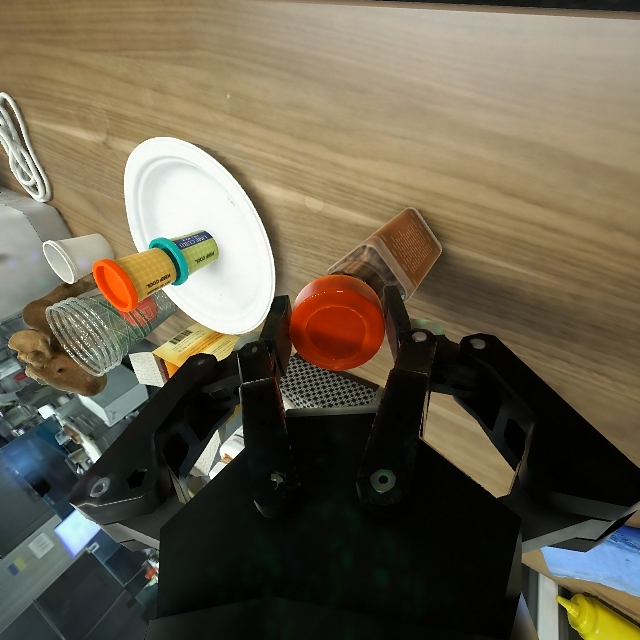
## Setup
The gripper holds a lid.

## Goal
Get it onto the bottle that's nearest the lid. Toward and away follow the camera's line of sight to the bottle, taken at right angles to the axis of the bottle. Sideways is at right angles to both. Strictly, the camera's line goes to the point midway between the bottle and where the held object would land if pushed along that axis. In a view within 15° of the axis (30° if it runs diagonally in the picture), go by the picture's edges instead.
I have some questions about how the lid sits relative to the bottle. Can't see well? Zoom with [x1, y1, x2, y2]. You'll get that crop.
[240, 180, 430, 370]
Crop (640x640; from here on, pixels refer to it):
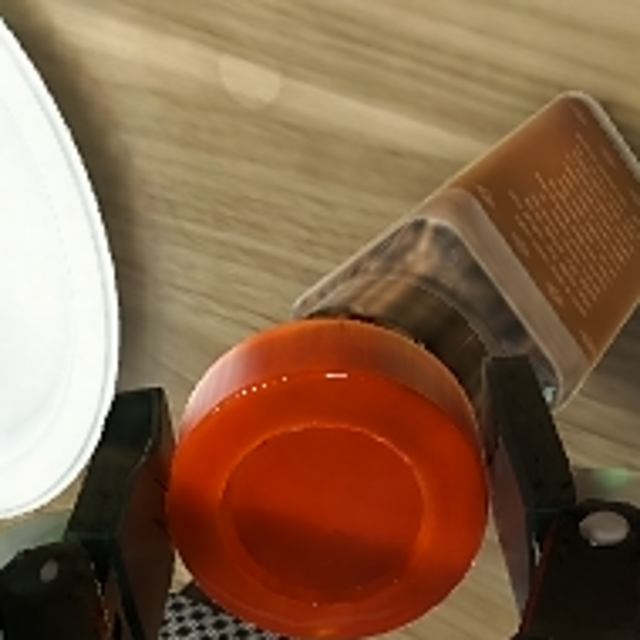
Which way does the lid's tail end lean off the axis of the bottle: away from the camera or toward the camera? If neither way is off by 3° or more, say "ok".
Toward
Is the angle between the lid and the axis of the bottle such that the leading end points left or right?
Left
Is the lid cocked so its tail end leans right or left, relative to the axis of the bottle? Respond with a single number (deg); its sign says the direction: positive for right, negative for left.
19
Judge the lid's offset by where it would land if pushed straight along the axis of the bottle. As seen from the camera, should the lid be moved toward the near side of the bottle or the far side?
far
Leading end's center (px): (328, 459)
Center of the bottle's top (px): (366, 410)
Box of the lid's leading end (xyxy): [178, 317, 479, 582]
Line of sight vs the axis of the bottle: 39°
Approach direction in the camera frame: [0.50, -0.49, 0.71]
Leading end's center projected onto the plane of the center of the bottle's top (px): (390, 394)
